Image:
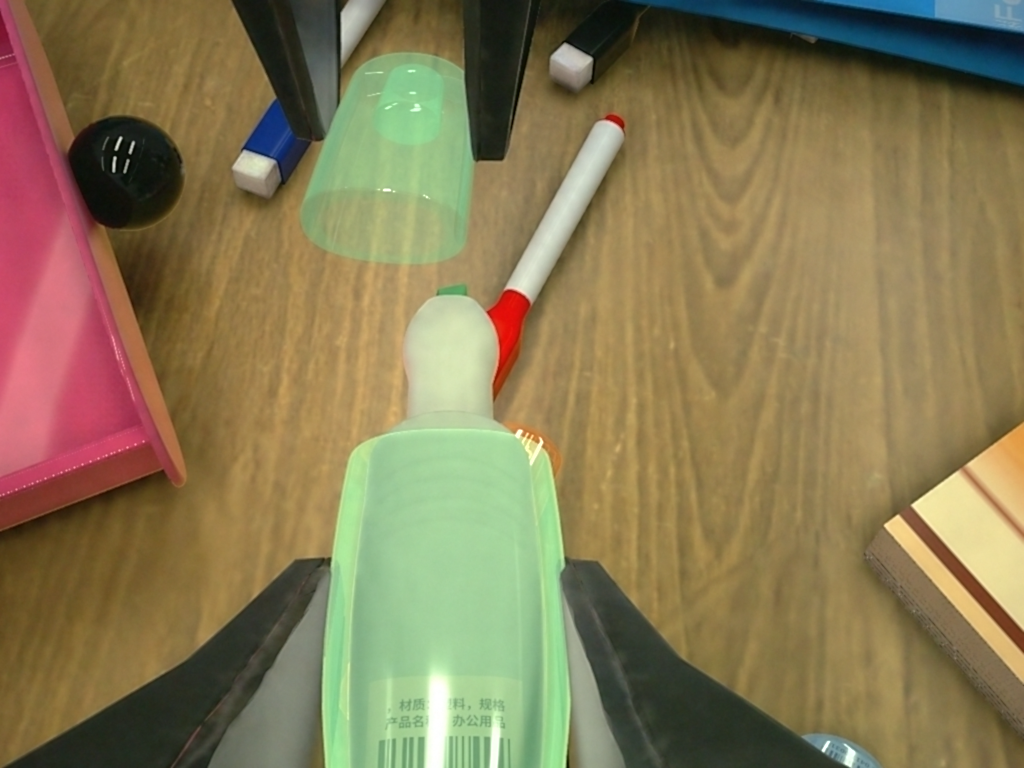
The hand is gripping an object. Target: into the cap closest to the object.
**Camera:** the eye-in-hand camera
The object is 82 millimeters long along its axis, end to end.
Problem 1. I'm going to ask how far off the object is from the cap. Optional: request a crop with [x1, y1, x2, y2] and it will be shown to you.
[260, 70, 750, 560]
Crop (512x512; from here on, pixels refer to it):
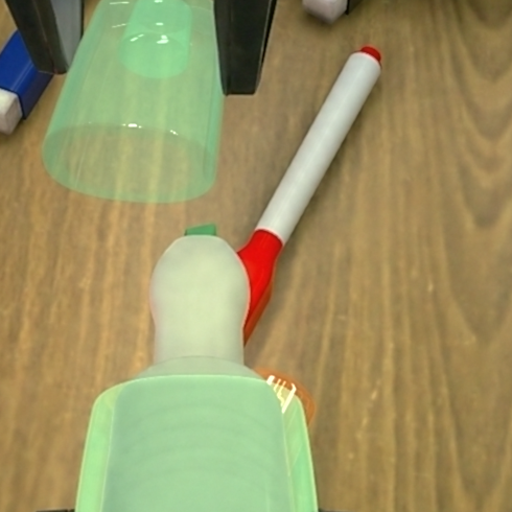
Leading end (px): [200, 225]
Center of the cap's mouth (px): [128, 165]
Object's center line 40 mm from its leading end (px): [197, 458]
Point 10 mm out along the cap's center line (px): [117, 214]
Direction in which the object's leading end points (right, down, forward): [-0.02, -0.73, 0.69]
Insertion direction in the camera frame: [0.09, -0.76, 0.64]
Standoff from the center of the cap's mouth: 10.7 mm
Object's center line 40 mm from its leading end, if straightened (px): [159, 469]
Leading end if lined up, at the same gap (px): [116, 218]
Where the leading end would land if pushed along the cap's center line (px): [210, 171]
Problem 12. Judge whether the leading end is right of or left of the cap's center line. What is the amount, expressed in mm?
Right, 11.5 mm
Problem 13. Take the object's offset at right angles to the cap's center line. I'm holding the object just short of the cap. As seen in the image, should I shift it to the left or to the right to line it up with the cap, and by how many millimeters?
To the left, 11.5 mm
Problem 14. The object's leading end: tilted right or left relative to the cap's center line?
Left
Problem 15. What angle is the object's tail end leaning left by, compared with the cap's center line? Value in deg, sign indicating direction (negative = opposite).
-6
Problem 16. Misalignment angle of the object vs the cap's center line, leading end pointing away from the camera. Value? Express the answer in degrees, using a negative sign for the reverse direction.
5
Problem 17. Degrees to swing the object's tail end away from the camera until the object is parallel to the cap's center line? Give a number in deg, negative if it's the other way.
5
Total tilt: 7°
